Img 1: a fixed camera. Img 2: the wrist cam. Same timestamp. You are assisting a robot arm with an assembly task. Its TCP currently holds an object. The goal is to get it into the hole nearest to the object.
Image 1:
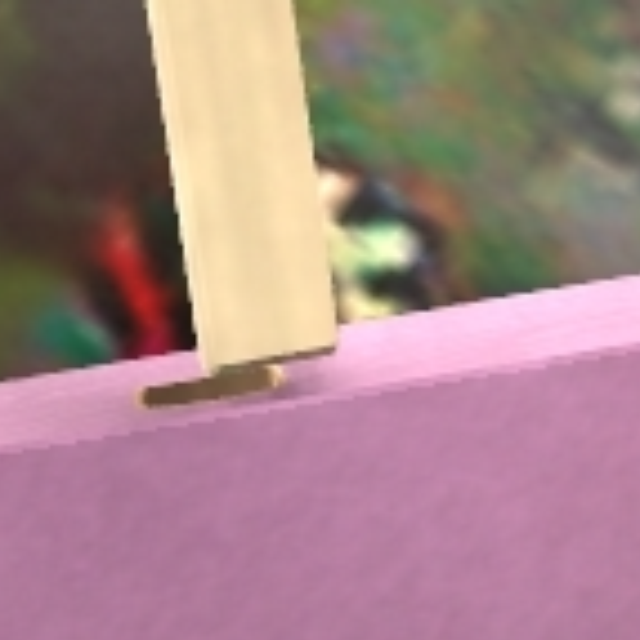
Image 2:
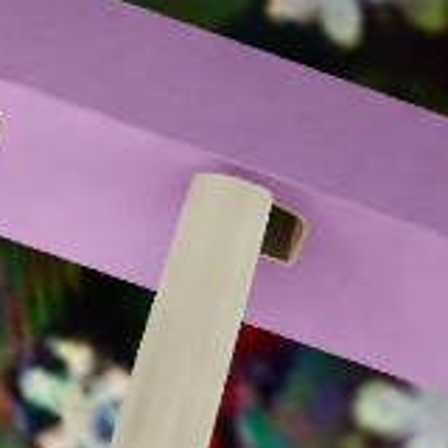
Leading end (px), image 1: (272, 365)
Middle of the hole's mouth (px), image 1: (209, 388)
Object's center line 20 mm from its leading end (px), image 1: (229, 90)
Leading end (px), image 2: (231, 192)
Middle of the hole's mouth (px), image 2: (258, 226)
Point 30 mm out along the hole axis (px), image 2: (220, 385)
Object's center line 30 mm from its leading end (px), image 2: (176, 391)
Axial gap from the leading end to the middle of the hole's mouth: 2.1 mm
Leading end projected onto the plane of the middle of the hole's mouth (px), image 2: (234, 183)
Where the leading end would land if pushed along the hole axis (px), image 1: (275, 392)
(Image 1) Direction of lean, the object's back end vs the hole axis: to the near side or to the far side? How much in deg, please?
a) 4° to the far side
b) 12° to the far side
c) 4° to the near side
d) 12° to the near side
b
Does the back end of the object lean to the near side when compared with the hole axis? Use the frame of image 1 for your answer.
No
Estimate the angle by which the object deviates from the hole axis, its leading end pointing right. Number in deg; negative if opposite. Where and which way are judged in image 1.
1
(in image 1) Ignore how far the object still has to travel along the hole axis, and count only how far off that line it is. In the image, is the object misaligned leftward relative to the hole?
No
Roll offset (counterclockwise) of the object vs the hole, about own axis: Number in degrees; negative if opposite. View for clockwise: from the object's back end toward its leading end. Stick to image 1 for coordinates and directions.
6
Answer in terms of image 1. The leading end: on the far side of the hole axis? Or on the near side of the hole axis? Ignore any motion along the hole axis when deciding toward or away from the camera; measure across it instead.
Near side
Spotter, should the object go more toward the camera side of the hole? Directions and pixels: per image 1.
No
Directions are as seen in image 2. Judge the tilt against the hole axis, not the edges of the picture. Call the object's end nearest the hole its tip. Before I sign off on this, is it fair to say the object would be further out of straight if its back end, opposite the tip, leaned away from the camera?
Yes
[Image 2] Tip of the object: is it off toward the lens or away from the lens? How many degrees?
Toward the lens, 12°
